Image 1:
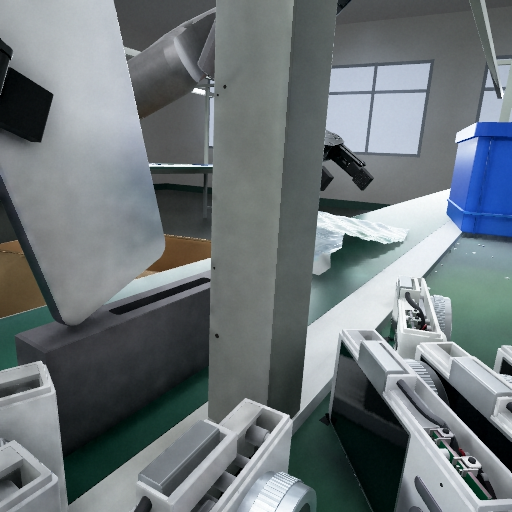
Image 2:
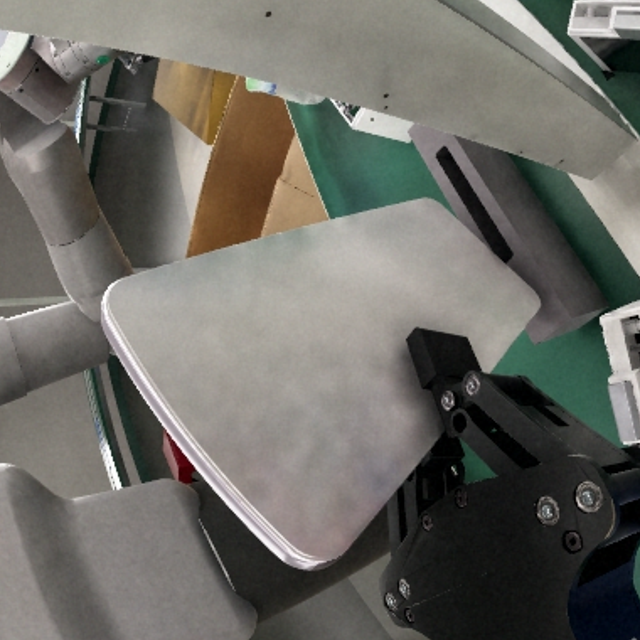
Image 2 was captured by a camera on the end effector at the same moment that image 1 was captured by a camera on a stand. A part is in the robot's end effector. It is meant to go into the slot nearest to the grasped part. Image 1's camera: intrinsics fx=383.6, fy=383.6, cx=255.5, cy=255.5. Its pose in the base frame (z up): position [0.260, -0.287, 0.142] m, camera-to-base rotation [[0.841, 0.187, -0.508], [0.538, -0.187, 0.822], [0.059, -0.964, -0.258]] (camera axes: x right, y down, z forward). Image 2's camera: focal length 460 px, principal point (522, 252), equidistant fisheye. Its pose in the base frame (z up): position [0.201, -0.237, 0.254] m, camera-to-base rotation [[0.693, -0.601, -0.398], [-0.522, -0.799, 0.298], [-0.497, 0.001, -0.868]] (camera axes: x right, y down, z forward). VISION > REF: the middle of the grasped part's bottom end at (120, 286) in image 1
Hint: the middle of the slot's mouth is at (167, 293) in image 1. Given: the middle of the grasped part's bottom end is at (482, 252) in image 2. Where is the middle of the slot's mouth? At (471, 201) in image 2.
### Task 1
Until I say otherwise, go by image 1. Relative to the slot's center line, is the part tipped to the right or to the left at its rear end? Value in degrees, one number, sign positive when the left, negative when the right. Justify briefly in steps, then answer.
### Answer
Leading end at (120, 286)
50 mm back along its center line: (93, 199)
If it were straight, that would be at (117, 192)
The difference has a component of 21.3 px to the left
At about 2.2 px/mm, that's 21.3 / 2.2 = 9.7 mm
Its rear end leans asin(9.7 / 50) = 11° that way, so its leading end points to the right
=> 11

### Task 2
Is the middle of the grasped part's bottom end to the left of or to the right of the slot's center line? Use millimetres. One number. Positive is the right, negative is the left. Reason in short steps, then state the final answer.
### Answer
Leading end at (120, 286), slot at (167, 293)
Gap along the axis ≈ 12.1 mm
Pushed straight in, it lands at (120, 307)
Its miss has a component of 46.5 px to the left
Scale that way ≈ 1.81 px/mm
Offset = 46.5 / 1.81 = 25.7 mm
=> -25.7

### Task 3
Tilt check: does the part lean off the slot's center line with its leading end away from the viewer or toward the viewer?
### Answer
away

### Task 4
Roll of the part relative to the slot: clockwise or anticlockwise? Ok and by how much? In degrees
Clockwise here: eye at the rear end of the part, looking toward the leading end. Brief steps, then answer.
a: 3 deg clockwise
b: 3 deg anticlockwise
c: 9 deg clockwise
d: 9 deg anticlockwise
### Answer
Across its leading end, its midline runs from (69, 327) to (159, 254)
Matched to the slot, that would run from (62, 324) to (165, 256)
So it's rolled about 9° anticlockwise
=> d

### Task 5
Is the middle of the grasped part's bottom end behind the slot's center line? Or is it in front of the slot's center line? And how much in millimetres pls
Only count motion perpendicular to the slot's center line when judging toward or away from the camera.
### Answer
in front, 18.0 mm

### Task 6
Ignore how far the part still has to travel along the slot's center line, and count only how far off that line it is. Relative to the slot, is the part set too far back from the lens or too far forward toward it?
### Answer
Too far forward toward the lens, 18.0 mm.
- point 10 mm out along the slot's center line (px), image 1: (167, 277)
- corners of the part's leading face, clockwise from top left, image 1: (63, 325), (153, 253), (164, 255), (76, 329)
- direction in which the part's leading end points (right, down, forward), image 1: [0.06, 0.85, 0.52]
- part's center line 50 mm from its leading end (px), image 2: (437, 279)
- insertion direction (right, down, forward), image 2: [0.50, 0.00, 0.87]
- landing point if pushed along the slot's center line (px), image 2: (496, 252)

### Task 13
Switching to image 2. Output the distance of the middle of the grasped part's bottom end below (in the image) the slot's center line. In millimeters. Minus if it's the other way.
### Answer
25.4

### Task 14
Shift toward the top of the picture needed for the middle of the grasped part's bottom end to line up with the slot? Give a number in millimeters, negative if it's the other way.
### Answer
25.4
